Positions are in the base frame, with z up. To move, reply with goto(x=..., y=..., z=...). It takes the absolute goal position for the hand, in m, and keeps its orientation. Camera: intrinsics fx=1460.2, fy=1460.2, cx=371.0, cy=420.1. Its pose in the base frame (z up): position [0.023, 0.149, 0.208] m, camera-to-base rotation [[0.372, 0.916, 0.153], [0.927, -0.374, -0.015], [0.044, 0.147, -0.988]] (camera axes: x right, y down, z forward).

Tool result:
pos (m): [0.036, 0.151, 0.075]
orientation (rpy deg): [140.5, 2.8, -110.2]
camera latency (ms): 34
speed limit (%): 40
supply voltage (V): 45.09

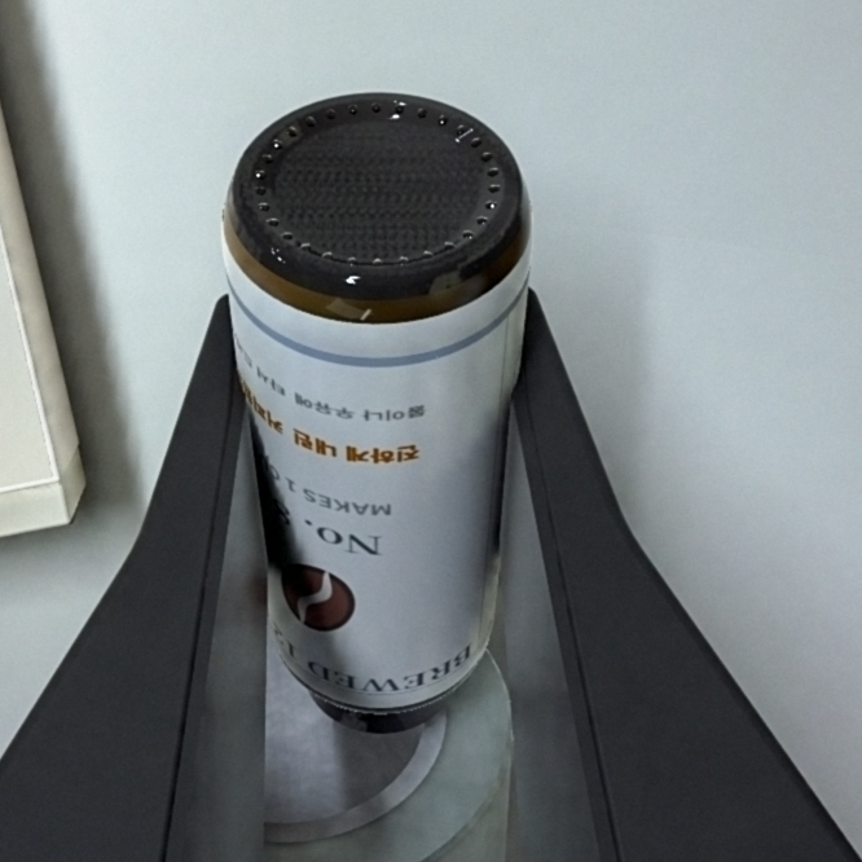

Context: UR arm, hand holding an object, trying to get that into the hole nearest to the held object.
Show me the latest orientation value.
[140.5, 2.8, -110.2]
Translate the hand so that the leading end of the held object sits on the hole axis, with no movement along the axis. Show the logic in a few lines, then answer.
Now at [0.036, 0.151, 0.075]
Move by [-0.002, -0.010, 0.003]
x: 0.036 - 0.002 = 0.034
y: 0.151 - 0.010 = 0.141
z: 0.075 + 0.003 = 0.078
Final answer: goto(x=0.034, y=0.141, z=0.078)
